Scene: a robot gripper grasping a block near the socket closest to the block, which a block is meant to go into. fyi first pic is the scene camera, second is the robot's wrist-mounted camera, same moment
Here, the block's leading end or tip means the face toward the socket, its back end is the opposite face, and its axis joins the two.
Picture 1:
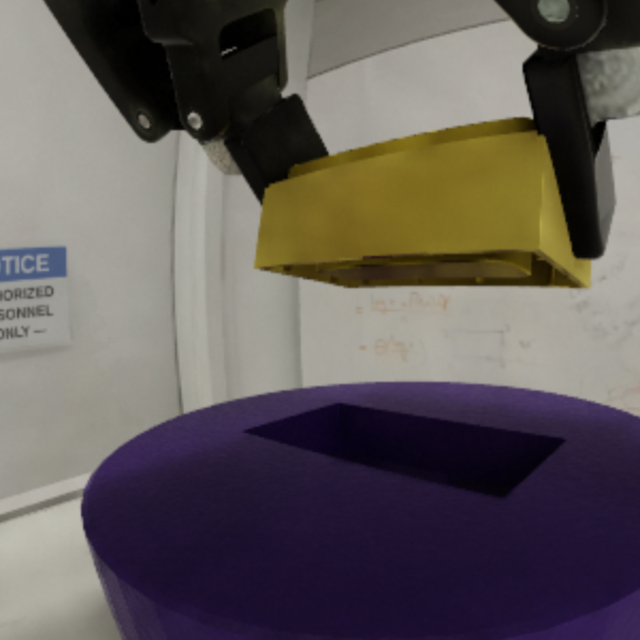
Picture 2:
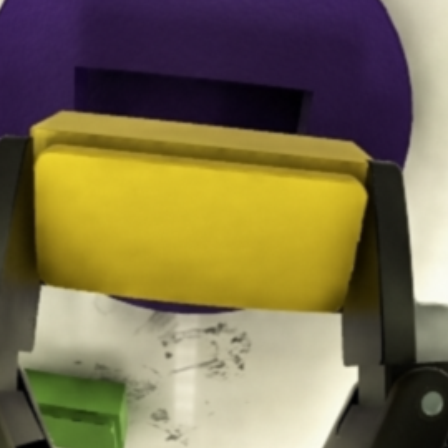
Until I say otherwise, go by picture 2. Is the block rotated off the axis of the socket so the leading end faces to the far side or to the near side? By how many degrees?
far side, 9°
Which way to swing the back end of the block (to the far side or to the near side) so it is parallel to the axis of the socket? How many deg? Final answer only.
far side, 9°
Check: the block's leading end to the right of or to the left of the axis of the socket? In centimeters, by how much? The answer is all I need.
right, 0.52 cm
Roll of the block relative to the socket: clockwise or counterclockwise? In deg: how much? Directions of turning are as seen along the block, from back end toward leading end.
0°
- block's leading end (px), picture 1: x=413, y=273
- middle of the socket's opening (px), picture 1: x=395, y=436
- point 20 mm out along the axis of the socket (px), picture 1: x=393, y=345
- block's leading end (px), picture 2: x=199, y=196
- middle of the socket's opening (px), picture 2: x=187, y=136
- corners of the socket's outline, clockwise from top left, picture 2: x=74, y=66, x=313, y=91, x=293, y=201, x=74, y=179
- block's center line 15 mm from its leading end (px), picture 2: x=197, y=221
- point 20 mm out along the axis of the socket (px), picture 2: x=181, y=165
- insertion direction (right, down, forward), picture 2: [-0.05, -0.40, 0.91]
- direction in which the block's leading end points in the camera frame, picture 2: [-0.07, -0.26, 0.96]
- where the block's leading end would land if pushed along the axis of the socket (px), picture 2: x=205, y=139
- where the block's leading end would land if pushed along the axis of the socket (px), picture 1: x=414, y=440
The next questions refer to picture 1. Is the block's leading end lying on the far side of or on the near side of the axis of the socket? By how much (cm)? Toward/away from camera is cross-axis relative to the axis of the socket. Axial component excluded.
near side, 0.32 cm
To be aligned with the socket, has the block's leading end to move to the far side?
yes
